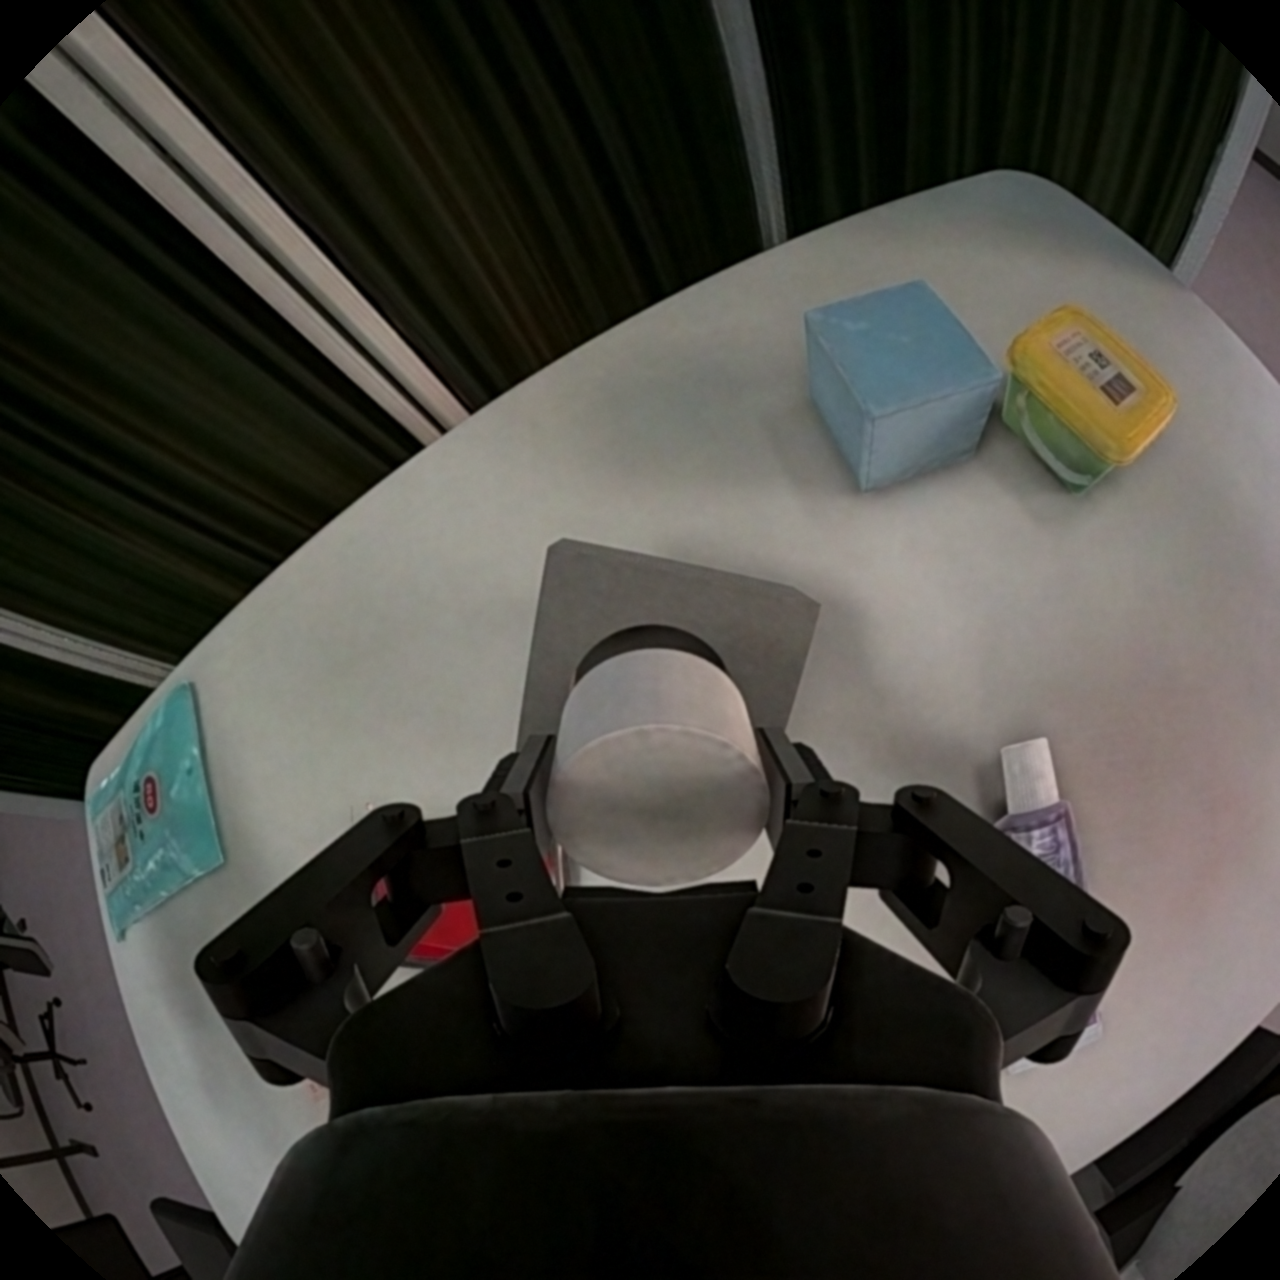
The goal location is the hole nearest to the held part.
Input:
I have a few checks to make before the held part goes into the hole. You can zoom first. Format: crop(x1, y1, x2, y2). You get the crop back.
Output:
crop(490, 490, 840, 840)
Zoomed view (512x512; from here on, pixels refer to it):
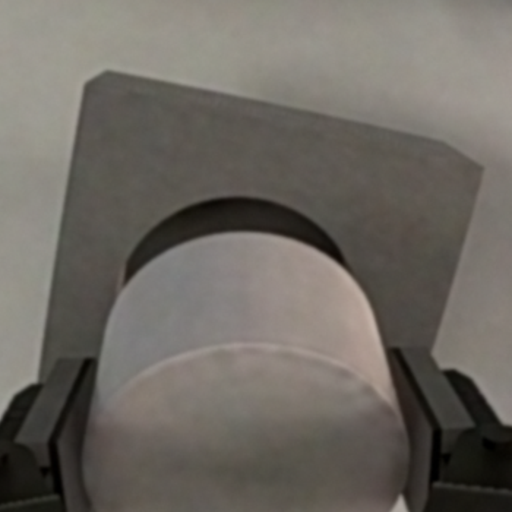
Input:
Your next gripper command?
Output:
Tilt the held part's rear end 11.9° nearer to the camera, pivoting on its leading end. Shift the held part 6 mm further from the camera. Then push it straight in.
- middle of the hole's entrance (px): [236, 316]
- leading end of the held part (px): [241, 350]
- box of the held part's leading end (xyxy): [105, 229, 375, 450]
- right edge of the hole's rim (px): [358, 308]
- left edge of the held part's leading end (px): [106, 356]
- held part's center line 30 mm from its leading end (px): [245, 451]
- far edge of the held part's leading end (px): [247, 450]
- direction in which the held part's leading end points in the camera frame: [0.00, -0.45, 0.90]
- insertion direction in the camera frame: [0.00, -0.25, 0.97]
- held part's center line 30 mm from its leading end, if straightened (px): [245, 421]
